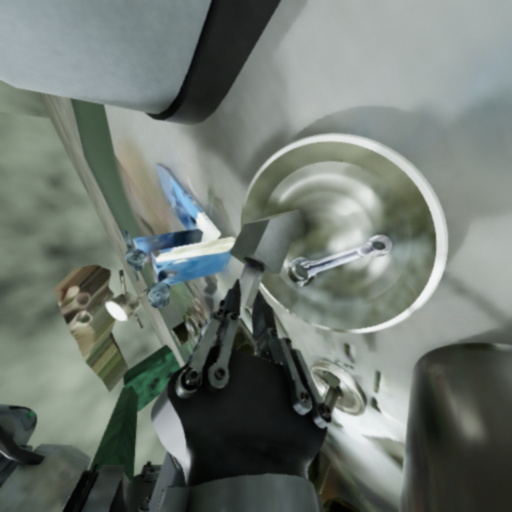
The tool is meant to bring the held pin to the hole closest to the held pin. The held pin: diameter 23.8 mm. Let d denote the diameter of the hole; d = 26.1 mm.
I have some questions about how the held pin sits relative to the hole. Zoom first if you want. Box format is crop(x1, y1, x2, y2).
crop(190, 240, 290, 340)
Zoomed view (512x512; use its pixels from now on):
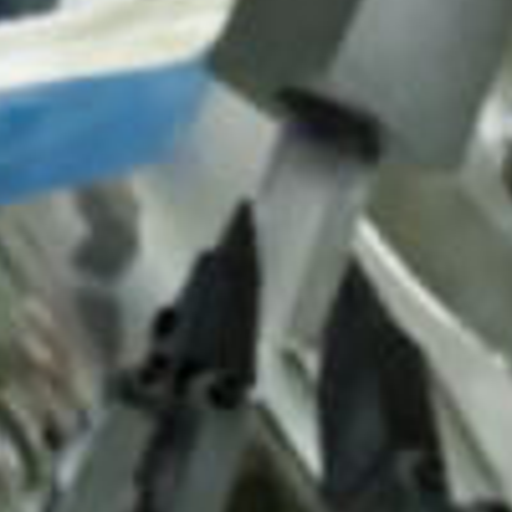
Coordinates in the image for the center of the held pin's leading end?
x=334, y=133
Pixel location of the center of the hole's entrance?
x=326, y=116
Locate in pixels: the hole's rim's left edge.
x=273, y=92
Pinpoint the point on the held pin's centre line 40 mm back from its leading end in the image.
x=272, y=303
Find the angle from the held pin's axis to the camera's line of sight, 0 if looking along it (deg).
72°
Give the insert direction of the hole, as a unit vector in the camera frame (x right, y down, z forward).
[0.40, -0.86, 0.32]
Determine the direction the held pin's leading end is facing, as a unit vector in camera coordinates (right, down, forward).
[0.33, -0.87, 0.36]
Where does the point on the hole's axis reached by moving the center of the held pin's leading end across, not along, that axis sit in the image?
x=321, y=127
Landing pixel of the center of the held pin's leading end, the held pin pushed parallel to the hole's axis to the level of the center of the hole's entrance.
x=339, y=122
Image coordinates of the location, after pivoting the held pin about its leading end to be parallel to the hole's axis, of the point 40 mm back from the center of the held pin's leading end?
x=259, y=299
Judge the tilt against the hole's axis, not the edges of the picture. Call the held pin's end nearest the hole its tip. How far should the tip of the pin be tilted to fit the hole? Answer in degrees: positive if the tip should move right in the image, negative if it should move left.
+4°
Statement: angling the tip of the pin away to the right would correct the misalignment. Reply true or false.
true
